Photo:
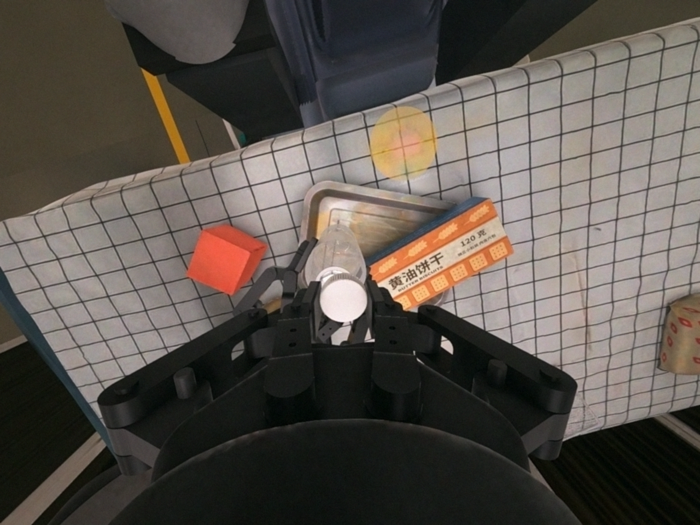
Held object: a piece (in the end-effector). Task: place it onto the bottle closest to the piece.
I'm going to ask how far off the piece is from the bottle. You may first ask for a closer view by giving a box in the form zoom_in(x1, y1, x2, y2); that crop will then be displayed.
zoom_in(290, 240, 400, 350)
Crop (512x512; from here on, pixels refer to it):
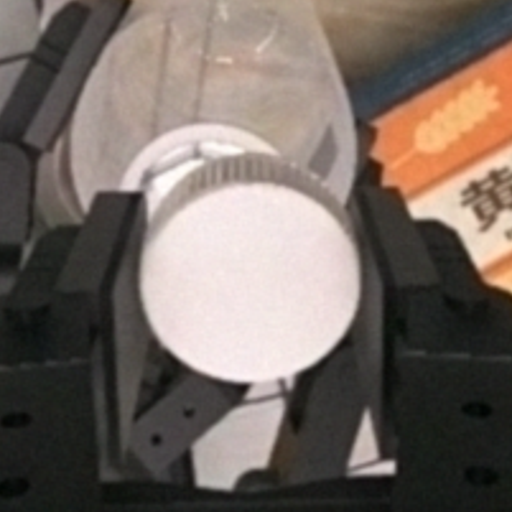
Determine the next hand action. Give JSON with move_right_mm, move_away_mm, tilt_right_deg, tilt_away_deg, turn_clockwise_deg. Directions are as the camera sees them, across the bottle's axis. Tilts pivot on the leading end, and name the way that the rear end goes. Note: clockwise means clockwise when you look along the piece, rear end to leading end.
{"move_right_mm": -7.2, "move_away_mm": 3.6, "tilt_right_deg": 0, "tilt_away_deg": 0, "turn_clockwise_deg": 0}
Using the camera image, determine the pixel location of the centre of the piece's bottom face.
(250, 249)
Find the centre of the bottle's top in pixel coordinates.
(201, 236)
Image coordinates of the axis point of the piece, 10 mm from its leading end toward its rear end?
(250, 279)
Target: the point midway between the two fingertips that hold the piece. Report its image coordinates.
(249, 270)
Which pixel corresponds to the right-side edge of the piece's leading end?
(353, 252)
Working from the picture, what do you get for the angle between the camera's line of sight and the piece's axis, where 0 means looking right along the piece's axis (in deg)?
22.5°
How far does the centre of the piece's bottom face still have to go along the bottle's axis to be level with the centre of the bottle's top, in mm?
13.6 mm
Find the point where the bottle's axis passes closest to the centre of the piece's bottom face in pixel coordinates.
(198, 272)
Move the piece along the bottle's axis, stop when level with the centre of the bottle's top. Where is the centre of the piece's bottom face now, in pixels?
(249, 215)
